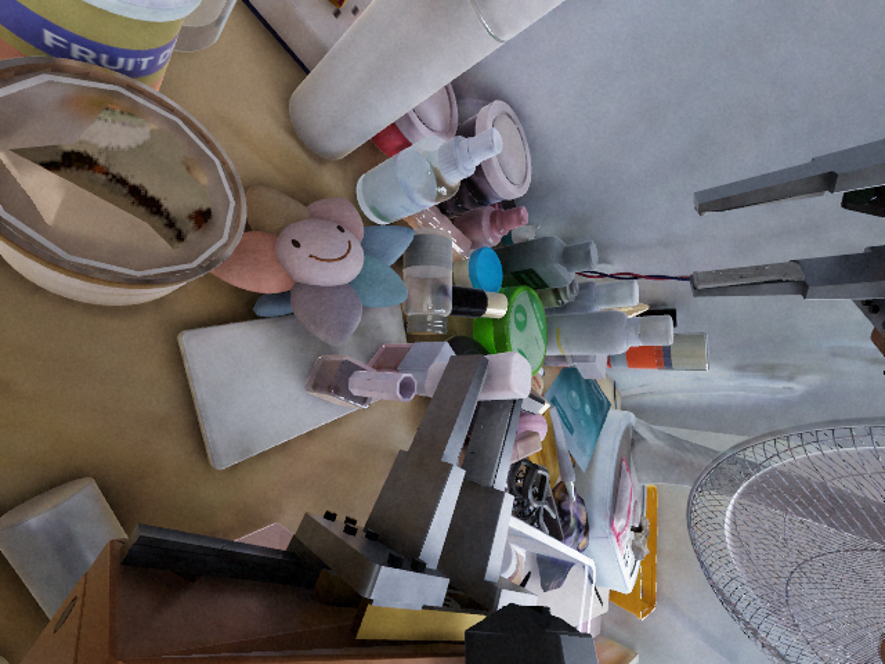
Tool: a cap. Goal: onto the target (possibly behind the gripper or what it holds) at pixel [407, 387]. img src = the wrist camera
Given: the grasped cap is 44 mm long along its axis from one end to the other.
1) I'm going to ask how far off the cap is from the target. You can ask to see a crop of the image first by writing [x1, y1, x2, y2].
[360, 260, 560, 460]
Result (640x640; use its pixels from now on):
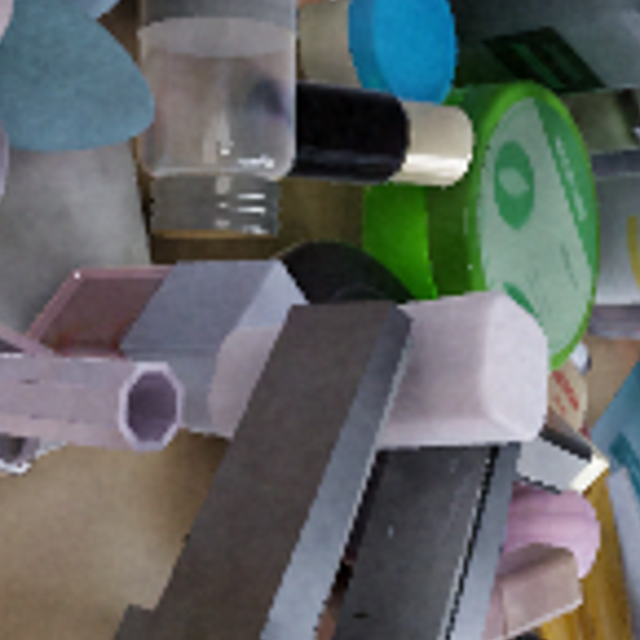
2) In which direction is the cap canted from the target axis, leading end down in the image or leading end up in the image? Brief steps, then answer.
Leading end at [250, 392]
30 mm back along its center line: [423, 374]
If it were straight, that would be at [426, 405]
The difference has a component of 30.3 px up in the image
At about 7.93 px/mm, that's 30.3 / 7.93 = 3.8 mm
Its back end leans asin(3.8 / 30) = 7° that way, so its leading end points down in the image
Answer: Down
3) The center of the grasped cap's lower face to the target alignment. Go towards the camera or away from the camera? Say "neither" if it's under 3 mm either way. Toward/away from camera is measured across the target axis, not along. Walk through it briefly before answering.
Leading end at [250, 392], target at [151, 407]
Gap along the axis ≈ 16.3 mm
Pushed straight on, it lands at [172, 386]
Its miss has a component of 18.4 px away from the camera
Scale that way ≈ 4.68 px/mm
Offset = 18.4 / 4.68 = 3.9 mm
Answer: Towards
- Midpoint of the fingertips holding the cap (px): [409, 372]
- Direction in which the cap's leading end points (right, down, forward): [-0.74, 0.18, 0.65]
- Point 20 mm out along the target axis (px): [249, 416]
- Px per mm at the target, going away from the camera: 4.8
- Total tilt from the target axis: 7°
